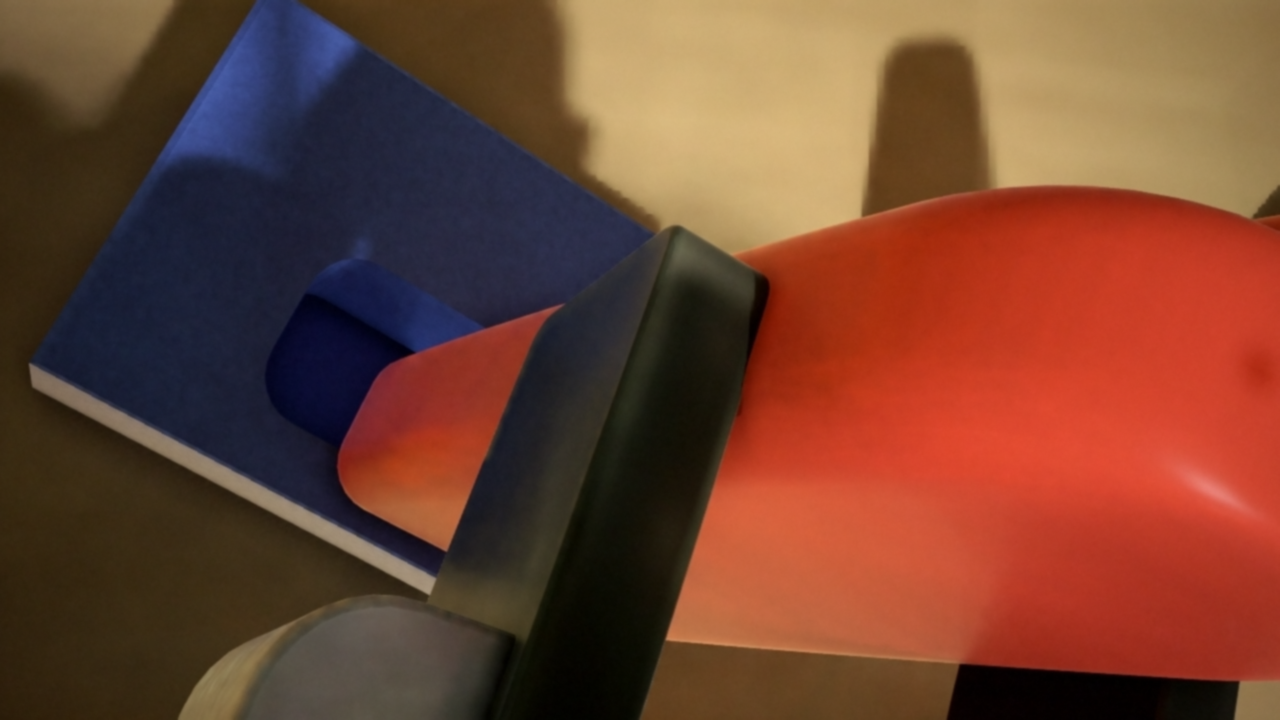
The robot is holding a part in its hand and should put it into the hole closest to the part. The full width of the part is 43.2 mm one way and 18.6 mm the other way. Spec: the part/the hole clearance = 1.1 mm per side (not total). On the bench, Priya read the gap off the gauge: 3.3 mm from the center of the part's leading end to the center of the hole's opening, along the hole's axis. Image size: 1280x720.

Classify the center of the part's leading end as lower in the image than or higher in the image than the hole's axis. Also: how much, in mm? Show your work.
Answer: Leading end at [520, 499], hole at [462, 415]
Gap along the axis ≈ 3.3 mm
Pushed straight in, it lands at [511, 498]
Its miss has a component of 84.0 px toward the bottom of the picture
Scale that way ≈ 8.52 px/mm
Offset = 84.0 / 8.52 = 9.9 mm
Final answer: 9.9 mm lower

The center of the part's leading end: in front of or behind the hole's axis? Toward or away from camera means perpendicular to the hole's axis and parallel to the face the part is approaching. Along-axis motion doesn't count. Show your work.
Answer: Leading end at [520, 499], hole at [462, 415]
Gap along the axis ≈ 3.3 mm
Pushed straight in, it lands at [511, 498]
Its miss has a component of 48.7 px away from the viewer
Scale that way ≈ 8.19 px/mm
Offset = 48.7 / 8.19 = 5.9 mm
Final answer: behind

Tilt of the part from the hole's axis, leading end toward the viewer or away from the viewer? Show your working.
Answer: If it were straight, the part would be seen about 18° from end-on
It's seen about 21° from end-on
Its tail end leans 21 - 18 = 3° away from the viewer, so its leading end points toward the viewer
Final answer: toward

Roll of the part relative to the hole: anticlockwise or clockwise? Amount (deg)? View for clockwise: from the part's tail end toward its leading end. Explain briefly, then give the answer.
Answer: Across its leading end, its midline runs from [486, 572] to [552, 428]
Matched to the hole, that would run from [484, 571] to [554, 429]
So it's rolled about 1° anticlockwise
Final answer: 1 degree anticlockwise

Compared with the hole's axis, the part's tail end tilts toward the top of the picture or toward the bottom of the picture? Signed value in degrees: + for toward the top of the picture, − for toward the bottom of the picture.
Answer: 3
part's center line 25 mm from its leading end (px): [608, 490]
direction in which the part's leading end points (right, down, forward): [-0.43, 0.12, 0.89]
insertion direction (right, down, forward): [-0.39, 0.07, 0.92]
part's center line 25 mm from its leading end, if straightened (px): [597, 505]
